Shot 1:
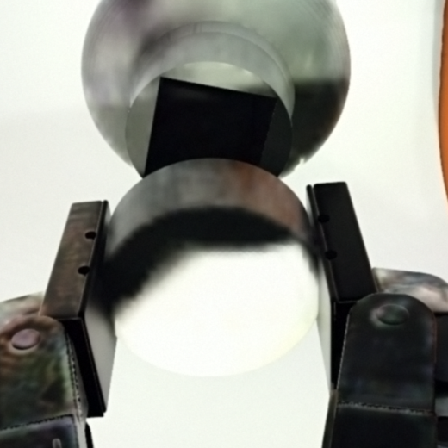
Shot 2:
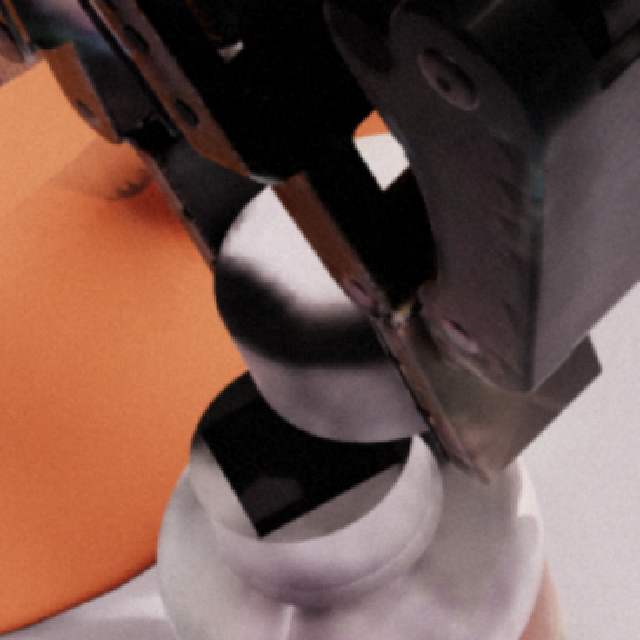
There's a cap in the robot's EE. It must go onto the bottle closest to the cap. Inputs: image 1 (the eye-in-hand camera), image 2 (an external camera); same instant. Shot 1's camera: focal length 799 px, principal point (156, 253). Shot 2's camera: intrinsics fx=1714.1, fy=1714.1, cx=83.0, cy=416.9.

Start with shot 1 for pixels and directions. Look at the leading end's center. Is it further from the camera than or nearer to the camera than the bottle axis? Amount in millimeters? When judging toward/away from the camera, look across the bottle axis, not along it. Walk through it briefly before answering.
Shot 1: leading end at (208, 247), bottle at (207, 139)
Shot 2: leading end at (391, 320), bottle at (298, 443)
Let g be the gap along the axis, d the offset away from shot 1's camera, and s the offset to the right in shot 1
s ≈ 1.9 mm
In shot 1 it looks 20.2 mm out along the axis: 0.5 g + 0.87 d - 0.01 s = 20.2
In shot 2 it looks 17.7 mm across the axis (right is positive): 0.98 d - 0.22 s = 17.7
Solving: g = 8.3 mm, d = 18.5 mm
=> further, 18.5 mm
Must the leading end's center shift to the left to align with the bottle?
yes
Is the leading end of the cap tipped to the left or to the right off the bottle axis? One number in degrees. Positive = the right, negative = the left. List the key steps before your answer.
Leading end at (208, 247)
10 mm back along its center line: (210, 280)
If it were straight, that would be at (206, 281)
The difference has a component of 3.8 px to the right
At about 5.55 px/mm, that's 3.8 / 5.55 = 0.7 mm
Its tail end leans asin(0.7 / 10) = 4° that way, so its leading end points to the left
=> -4
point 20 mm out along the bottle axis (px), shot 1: (201, 201)
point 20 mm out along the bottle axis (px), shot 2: (258, 356)
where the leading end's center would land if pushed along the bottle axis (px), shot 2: (404, 357)
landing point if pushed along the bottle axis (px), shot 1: (210, 222)
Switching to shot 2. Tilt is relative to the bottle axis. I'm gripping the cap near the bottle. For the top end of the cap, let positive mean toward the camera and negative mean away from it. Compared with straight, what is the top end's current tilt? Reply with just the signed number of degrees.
-3
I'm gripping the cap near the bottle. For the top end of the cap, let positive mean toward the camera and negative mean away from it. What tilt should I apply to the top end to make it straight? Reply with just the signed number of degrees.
3
